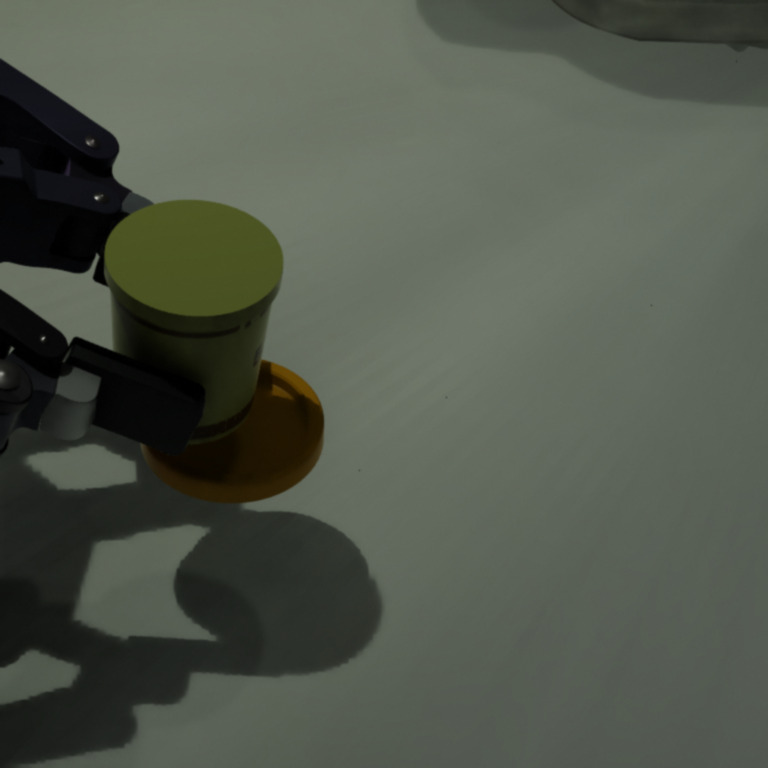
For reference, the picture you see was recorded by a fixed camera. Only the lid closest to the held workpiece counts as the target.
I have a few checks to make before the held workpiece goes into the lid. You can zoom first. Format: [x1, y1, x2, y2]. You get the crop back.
[0, 130, 460, 590]
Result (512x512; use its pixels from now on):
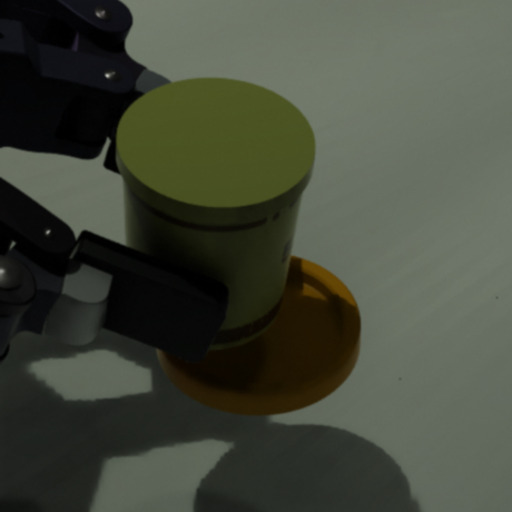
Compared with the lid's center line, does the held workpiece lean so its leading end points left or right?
left
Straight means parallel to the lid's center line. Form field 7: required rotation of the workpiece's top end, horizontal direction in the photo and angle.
Left, 4°
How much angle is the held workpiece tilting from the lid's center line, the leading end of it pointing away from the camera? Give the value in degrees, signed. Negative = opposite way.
-1
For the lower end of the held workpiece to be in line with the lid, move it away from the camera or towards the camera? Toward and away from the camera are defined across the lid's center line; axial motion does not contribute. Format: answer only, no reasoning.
towards
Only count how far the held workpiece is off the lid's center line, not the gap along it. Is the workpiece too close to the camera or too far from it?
Too far
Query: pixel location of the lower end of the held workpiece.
(204,299)
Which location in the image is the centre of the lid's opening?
(258,320)
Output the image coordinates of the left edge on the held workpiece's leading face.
(127,297)
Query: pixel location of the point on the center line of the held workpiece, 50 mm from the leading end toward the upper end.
(214,142)
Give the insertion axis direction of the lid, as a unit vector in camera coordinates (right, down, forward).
[-0.03, 0.72, 0.69]
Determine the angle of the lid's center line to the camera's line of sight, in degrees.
45°
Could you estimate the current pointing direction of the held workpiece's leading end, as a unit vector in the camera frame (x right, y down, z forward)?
[-0.10, 0.73, 0.68]
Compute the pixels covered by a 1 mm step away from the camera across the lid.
2.9
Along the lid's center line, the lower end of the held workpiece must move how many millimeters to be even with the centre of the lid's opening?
6.9 mm
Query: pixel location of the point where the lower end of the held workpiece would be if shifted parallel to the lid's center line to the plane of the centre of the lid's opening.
(205,319)
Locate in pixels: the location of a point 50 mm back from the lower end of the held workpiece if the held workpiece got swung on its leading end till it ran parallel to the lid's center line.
(199,144)
